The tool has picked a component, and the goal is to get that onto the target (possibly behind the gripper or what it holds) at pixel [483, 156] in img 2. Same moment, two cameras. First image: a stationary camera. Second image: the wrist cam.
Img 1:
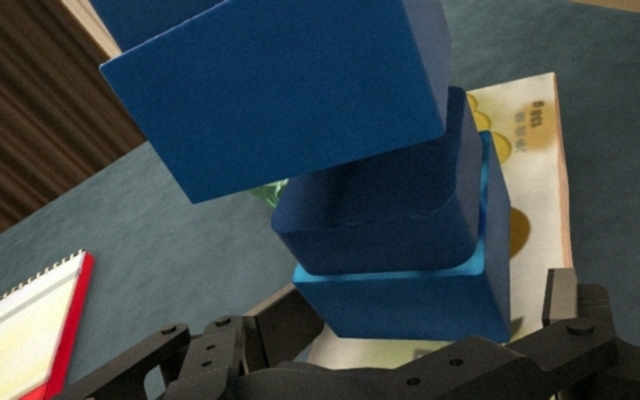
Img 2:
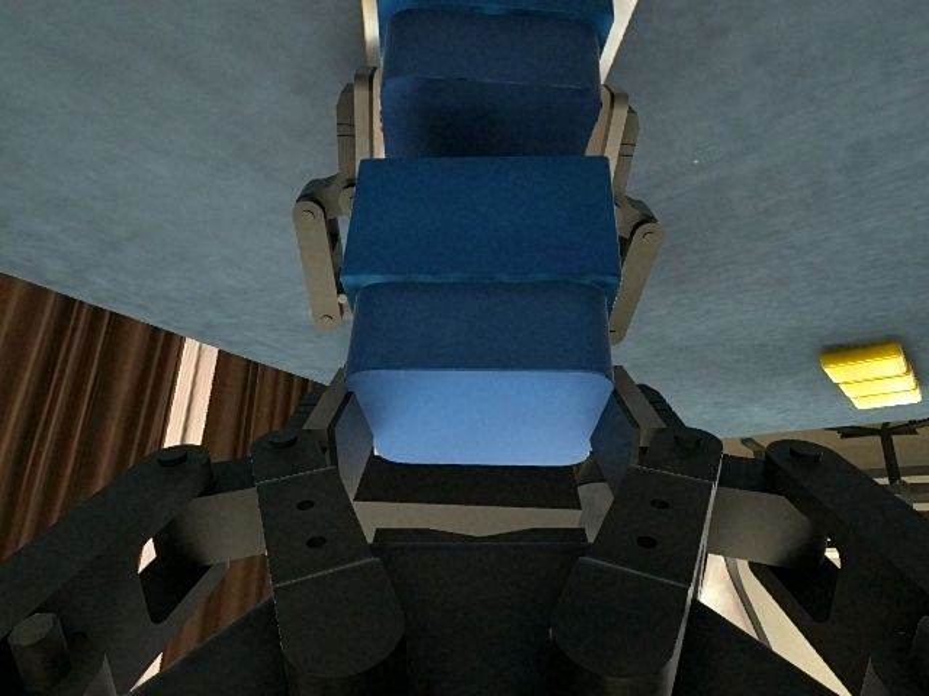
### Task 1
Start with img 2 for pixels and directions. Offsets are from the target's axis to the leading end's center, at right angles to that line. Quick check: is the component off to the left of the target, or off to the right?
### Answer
It's off to the right.
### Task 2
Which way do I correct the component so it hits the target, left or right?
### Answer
left
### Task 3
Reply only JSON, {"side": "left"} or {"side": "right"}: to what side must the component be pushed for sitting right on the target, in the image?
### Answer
{"side": "left"}
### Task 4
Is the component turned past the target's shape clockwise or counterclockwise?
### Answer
counterclockwise
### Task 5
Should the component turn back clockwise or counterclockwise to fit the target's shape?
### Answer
clockwise
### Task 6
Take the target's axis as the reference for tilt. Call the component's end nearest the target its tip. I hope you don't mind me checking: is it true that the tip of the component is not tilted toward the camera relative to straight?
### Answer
Yes
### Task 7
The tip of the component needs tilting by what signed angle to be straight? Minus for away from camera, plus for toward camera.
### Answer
+9°
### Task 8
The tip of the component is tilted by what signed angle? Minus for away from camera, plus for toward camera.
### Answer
-9°
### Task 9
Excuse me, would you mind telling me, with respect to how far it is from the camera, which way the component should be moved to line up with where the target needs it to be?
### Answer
Nearer the camera
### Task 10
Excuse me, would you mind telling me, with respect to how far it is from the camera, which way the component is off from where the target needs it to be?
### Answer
Too far from the camera
